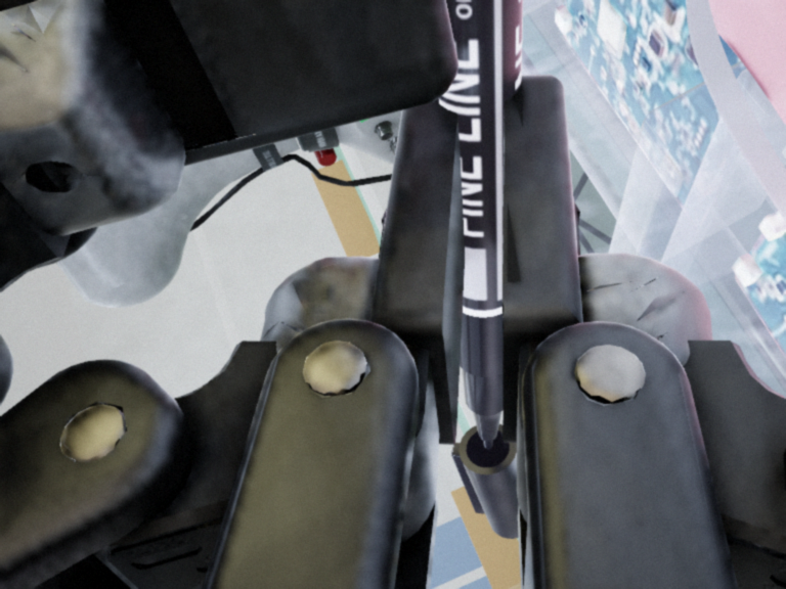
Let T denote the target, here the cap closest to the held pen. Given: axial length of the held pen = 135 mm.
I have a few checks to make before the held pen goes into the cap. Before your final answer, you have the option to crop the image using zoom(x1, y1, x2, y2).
zoom(340, 310, 540, 510)
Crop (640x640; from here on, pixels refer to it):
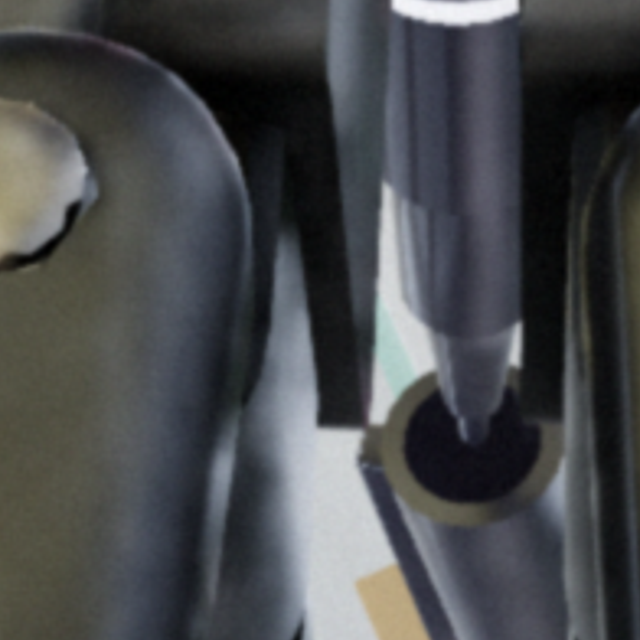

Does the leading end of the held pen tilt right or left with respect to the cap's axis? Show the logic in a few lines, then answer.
Leading end at (473, 441)
30 mm back along its center line: (464, 92)
If it were straight, that would be at (374, 141)
The difference has a component of 101.1 px right
At about 20.76 px/mm, that's 101.1 / 20.76 = 4.9 mm
Its tail end leans asin(4.9 / 30) = 9° that way, so its leading end points left
Answer: Left

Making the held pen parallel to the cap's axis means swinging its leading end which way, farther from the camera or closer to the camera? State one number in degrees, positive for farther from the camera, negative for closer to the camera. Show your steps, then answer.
Leading end at (473, 441)
30 mm back along its center line: (464, 92)
If it were straight, that would be at (374, 141)
The difference has a component of 23.8 px farther from the camera
At about 16.56 px/mm, that's 23.8 / 16.56 = 1.4 mm
Its tail end leans asin(1.4 / 30) = 3° that way, so its leading end points closer to the camera
Answer: 3

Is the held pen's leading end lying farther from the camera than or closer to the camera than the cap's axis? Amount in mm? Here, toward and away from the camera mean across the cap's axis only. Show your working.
Leading end at (473, 441), cap at (472, 440)
Gap along the axis ≈ 2.8 mm
Pushed straight in, it lands at (481, 465)
Its miss has a component of 26.2 px closer to the camera
Scale that way ≈ 15.33 px/mm
Offset = 26.2 / 15.33 = 1.7 mm
Answer: Closer, 1.7 mm

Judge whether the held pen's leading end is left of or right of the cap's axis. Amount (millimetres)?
Right, 0.1 mm

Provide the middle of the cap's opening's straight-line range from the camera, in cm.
14.2 cm

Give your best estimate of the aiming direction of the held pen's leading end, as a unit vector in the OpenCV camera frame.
[0.11, 0.71, 0.70]
